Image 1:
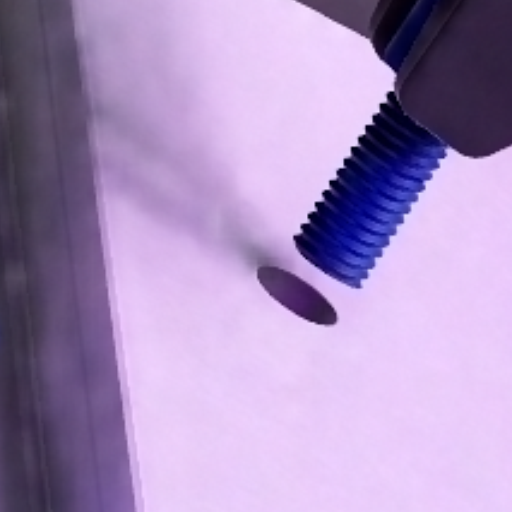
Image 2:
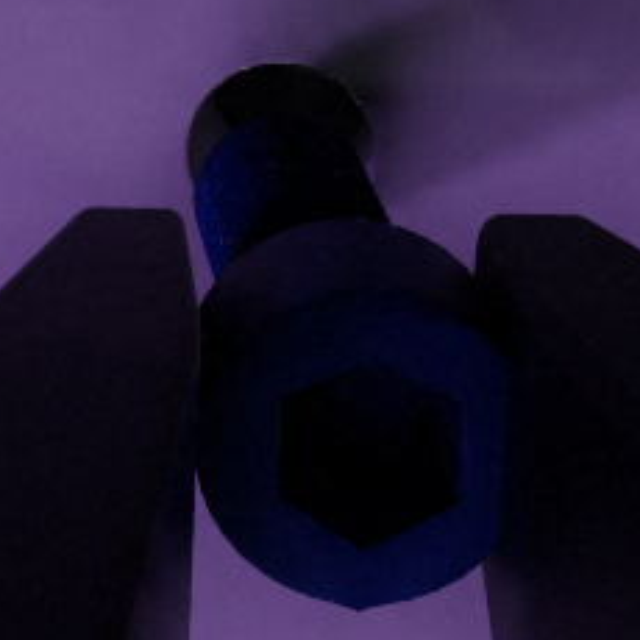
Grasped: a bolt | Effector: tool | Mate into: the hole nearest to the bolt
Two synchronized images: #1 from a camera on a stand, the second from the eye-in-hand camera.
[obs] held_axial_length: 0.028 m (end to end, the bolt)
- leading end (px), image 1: (325, 264)
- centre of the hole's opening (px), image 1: (297, 294)
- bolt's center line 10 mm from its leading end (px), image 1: (382, 180)
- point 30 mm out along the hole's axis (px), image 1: (462, 50)
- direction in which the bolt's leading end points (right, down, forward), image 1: [-0.54, 0.81, 0.22]
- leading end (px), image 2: (280, 193)
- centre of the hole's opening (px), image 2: (280, 154)
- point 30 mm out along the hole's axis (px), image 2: (241, 381)
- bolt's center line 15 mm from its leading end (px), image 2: (307, 315)
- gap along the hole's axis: 4.0 mm
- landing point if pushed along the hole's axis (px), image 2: (284, 168)
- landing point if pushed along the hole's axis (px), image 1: (303, 297)
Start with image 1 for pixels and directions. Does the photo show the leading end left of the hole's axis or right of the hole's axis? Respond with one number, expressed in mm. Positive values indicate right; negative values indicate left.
0.6
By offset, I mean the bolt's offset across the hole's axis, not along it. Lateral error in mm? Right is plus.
0.6 mm
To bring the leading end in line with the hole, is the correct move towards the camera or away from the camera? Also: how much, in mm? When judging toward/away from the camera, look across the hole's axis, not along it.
0.4 mm towards
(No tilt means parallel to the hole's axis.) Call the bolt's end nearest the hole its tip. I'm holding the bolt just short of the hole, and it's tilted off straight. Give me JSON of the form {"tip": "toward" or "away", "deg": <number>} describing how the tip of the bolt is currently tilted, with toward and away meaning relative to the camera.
{"tip": "toward", "deg": 8}
